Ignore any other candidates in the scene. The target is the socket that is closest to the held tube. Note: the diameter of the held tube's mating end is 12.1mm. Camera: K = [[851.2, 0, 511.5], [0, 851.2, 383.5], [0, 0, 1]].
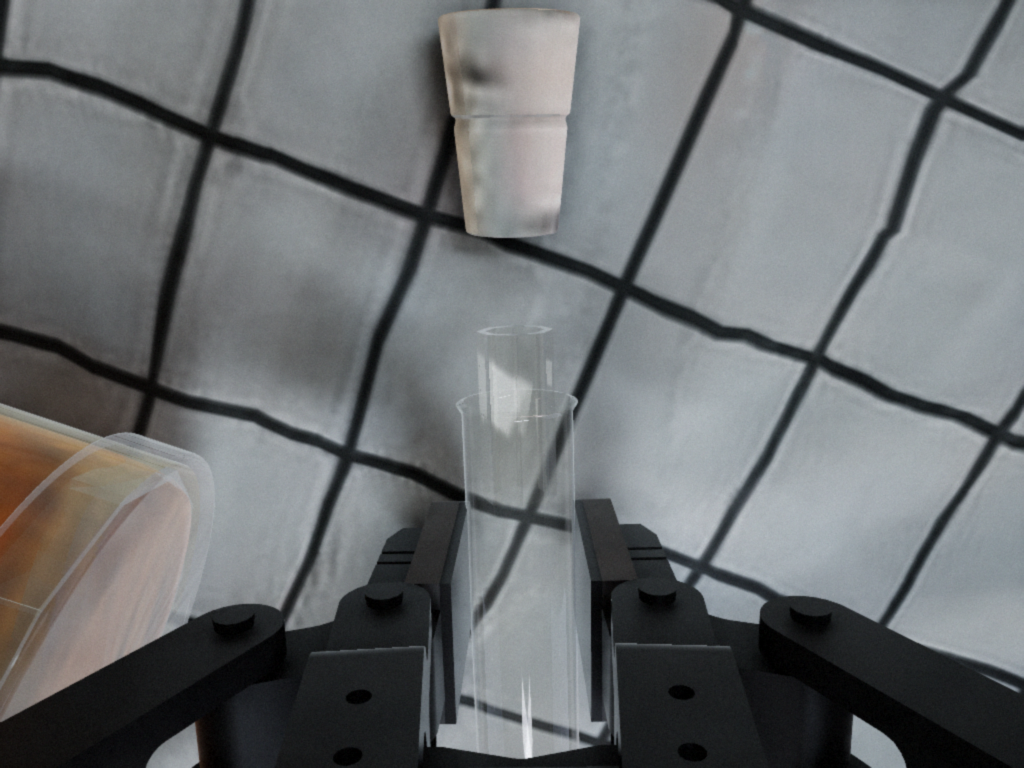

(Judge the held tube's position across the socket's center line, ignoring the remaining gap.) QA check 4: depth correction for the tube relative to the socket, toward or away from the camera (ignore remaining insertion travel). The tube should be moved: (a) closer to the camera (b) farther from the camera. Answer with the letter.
a
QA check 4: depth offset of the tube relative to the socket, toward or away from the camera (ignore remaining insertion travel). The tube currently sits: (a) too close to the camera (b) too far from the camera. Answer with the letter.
b
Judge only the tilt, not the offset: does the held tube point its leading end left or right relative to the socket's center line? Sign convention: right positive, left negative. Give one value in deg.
-1
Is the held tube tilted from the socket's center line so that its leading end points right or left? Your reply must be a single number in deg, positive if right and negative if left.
-1
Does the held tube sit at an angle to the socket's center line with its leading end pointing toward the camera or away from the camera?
Away
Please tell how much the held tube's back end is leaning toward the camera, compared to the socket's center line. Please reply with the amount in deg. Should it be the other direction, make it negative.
6
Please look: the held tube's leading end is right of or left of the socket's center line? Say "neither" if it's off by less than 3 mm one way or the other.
neither
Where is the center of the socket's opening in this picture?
[512, 231]
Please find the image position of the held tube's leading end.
[514, 330]
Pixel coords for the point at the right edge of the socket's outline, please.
[553, 231]
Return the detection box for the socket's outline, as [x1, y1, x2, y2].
[470, 226, 552, 237]
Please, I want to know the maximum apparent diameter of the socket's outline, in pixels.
82 px
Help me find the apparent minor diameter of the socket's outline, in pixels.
11 px
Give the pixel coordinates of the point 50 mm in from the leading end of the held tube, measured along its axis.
[523, 605]
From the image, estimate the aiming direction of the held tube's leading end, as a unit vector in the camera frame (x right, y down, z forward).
[-0.03, -0.98, -0.20]
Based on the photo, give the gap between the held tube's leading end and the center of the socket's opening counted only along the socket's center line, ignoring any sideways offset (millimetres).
16.8 mm
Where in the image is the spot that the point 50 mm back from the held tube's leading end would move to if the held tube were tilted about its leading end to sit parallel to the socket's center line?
[518, 590]
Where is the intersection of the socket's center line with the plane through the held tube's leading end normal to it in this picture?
[513, 333]
